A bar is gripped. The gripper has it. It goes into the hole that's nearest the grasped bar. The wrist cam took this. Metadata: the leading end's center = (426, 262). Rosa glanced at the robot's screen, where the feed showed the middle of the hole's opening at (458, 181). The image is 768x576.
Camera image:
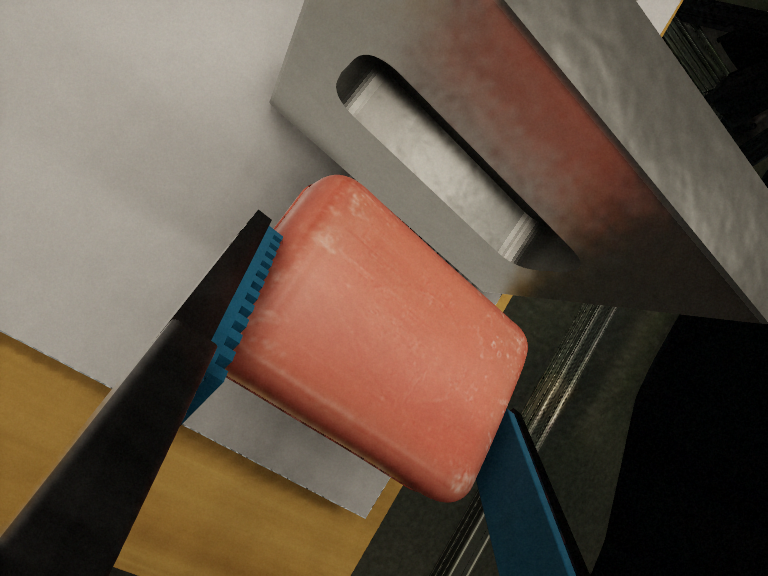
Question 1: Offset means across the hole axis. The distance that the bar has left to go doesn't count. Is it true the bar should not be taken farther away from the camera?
Yes
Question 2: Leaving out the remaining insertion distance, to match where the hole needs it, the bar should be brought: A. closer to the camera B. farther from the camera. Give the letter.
A
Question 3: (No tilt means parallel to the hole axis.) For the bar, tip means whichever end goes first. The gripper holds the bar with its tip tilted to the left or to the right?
The tip is tilted to the left.
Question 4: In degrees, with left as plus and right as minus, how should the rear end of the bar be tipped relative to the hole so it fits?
+5°
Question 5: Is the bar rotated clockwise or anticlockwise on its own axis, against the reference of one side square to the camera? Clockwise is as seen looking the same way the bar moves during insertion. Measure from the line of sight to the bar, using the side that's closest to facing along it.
Clockwise
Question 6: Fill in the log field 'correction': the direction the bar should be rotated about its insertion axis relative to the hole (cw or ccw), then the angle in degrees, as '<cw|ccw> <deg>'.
ccw 2
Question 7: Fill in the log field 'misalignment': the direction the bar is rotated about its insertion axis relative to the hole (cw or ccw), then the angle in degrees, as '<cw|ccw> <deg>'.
cw 2
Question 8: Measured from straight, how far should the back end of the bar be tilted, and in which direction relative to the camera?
12°, away from the camera
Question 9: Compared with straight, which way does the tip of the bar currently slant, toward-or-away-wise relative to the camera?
Away from the camera
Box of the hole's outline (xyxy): [337, 55, 580, 271]
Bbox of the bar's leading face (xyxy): [325, 172, 520, 331]
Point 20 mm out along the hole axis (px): (418, 238)
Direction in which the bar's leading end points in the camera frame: [0.47, -0.80, 0.37]
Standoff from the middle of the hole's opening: 21.5 mm
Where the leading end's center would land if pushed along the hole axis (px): (466, 204)
